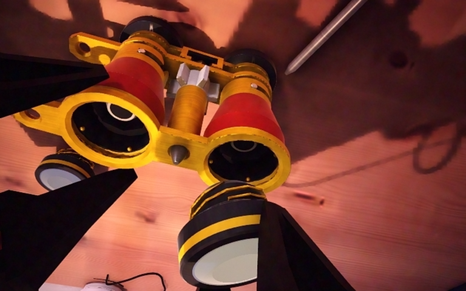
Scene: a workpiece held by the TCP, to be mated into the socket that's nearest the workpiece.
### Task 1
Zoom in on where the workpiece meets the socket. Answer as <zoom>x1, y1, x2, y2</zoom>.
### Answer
<zoom>100, 70, 310, 280</zoom>
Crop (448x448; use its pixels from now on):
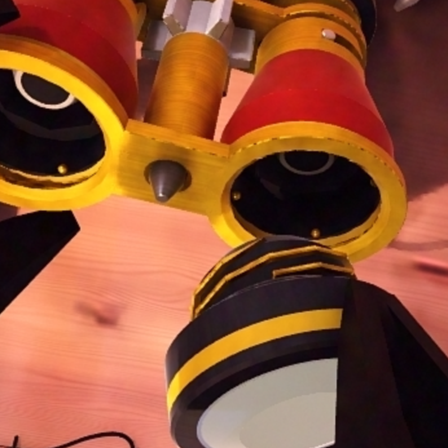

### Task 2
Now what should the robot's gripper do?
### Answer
Tilt the workpiece's tail end 15 degrees left, pivoting on its leading end. Move the workpiece 8 mm right and 4 mm away from the camera. Then guide it straight in.
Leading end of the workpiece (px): [268, 271]
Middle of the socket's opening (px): [304, 210]
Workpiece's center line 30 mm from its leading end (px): [296, 389]
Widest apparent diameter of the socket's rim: 165 px
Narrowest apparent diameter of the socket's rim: 108 px
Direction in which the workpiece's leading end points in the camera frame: [-0.21, -0.69, 0.69]
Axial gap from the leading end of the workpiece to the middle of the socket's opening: 24 mm
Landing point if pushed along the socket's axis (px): [275, 197]
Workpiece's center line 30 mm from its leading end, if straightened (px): [257, 392]
